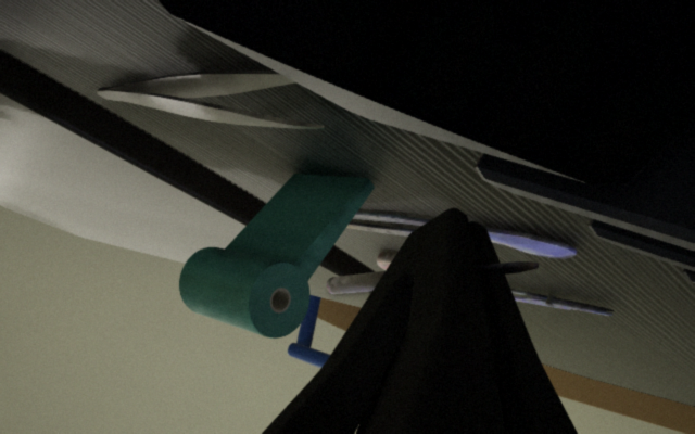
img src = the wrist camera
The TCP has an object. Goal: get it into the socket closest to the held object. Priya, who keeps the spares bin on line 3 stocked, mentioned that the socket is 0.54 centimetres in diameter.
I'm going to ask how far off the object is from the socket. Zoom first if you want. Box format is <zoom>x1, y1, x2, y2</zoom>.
<zoom>210, 140, 440, 370</zoom>
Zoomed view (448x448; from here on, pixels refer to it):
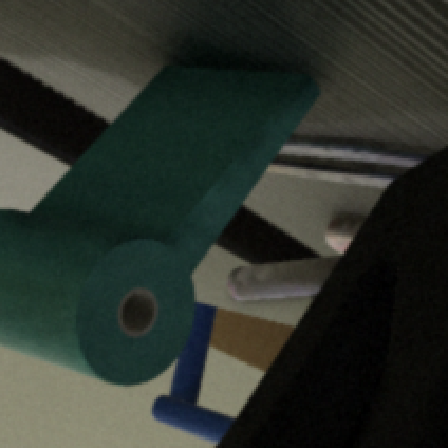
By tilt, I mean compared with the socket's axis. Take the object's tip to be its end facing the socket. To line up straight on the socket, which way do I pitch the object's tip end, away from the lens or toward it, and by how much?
Toward the lens, 18°
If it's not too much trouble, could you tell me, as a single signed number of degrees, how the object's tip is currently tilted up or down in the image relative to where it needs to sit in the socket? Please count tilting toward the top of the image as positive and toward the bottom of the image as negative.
-7°
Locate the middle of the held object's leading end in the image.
[241, 283]
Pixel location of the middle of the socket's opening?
[138, 312]
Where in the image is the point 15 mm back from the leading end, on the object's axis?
[296, 277]
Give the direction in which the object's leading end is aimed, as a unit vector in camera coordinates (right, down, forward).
[-0.44, 0.13, 0.89]
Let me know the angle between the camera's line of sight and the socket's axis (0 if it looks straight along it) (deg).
39
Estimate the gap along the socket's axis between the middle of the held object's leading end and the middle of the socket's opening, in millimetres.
19.3
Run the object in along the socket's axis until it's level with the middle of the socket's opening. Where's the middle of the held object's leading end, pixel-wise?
[146, 262]
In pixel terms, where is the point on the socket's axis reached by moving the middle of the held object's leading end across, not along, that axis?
[232, 338]
